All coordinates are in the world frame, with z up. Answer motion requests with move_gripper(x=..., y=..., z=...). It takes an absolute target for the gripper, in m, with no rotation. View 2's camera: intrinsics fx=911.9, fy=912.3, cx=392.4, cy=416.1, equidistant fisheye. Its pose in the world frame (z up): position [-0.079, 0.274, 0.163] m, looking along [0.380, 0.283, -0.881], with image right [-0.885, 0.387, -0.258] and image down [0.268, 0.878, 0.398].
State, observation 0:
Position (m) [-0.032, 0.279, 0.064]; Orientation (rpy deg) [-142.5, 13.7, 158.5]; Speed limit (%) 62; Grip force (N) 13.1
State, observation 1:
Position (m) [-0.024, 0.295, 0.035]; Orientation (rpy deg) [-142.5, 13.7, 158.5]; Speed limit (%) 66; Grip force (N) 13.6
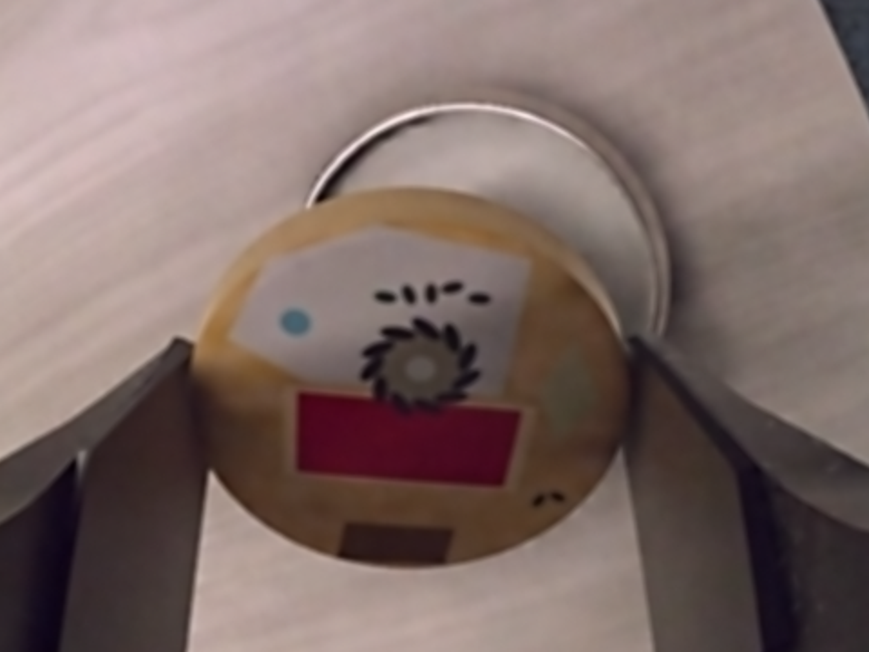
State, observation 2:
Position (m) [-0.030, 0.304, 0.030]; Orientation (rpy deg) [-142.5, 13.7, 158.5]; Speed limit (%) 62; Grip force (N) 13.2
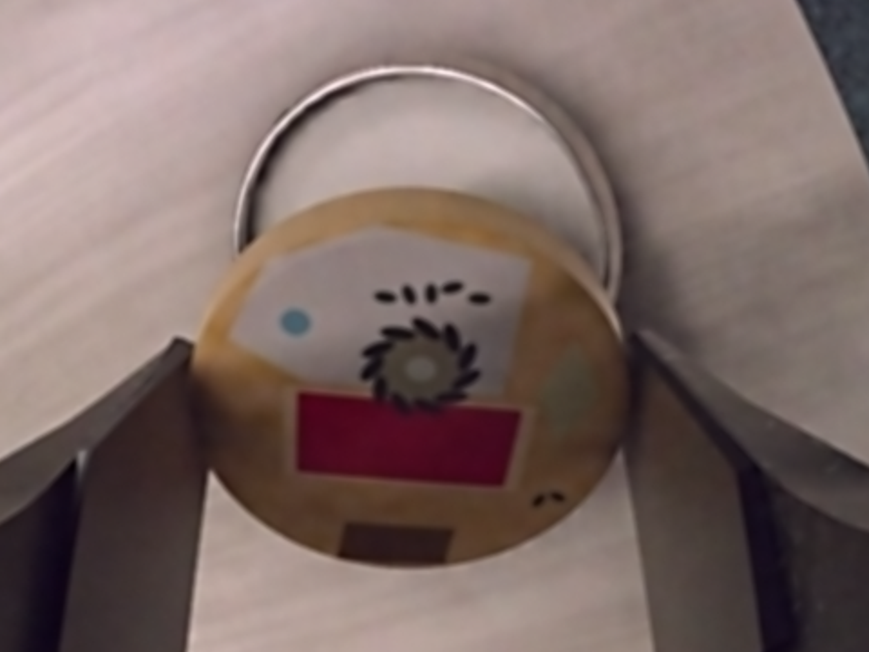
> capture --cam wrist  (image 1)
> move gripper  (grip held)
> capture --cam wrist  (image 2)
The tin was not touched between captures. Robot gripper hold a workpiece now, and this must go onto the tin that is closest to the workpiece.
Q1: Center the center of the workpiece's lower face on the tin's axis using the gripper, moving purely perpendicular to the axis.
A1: move_gripper(x=-0.034, y=0.287, z=0.030)
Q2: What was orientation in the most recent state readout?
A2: [-142.5, 13.7, 158.5]
